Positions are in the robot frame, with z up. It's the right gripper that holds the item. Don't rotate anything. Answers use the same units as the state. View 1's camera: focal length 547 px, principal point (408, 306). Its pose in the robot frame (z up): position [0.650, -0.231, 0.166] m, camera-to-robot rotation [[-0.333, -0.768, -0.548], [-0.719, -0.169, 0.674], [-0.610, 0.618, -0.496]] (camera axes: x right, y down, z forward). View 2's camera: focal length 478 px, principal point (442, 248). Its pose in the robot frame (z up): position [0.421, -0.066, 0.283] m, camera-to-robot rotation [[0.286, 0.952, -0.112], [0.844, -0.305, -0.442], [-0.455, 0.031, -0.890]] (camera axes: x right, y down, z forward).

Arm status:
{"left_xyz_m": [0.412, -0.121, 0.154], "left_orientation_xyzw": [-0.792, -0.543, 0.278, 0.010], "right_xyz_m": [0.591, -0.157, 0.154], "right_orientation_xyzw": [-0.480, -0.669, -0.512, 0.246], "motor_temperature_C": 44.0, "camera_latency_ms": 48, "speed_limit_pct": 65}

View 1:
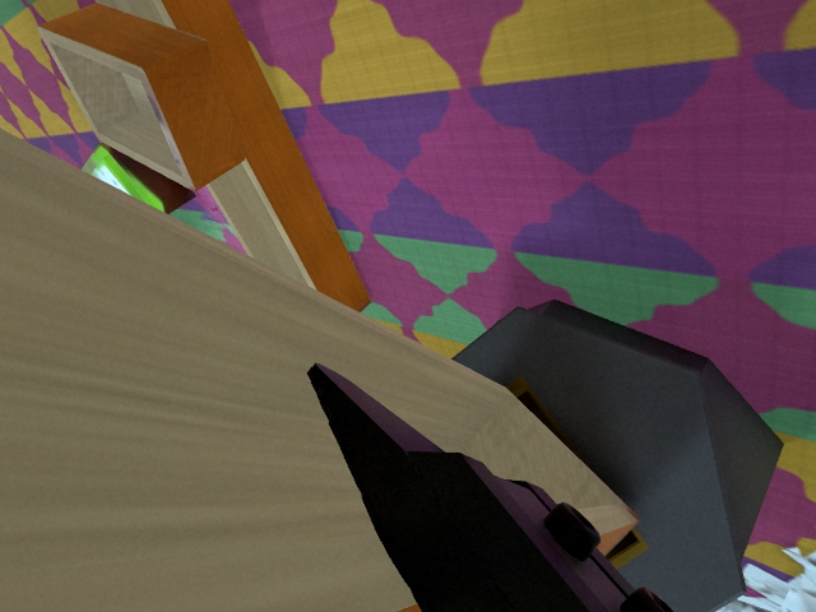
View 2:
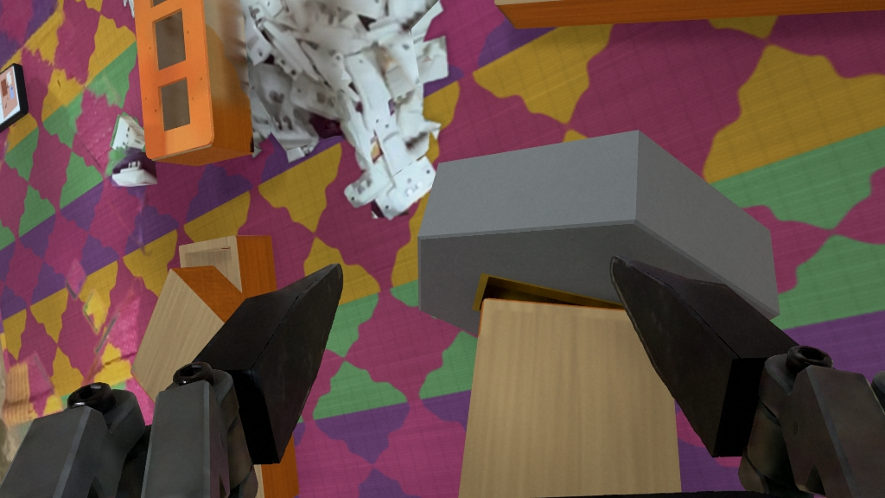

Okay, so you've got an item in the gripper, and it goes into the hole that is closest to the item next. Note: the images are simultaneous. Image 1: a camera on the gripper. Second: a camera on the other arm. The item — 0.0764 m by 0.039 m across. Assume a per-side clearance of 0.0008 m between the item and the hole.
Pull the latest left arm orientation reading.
[-0.792, -0.543, 0.278, 0.010]
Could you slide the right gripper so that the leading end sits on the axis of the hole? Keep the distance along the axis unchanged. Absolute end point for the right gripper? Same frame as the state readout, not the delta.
[0.590, -0.158, 0.155]
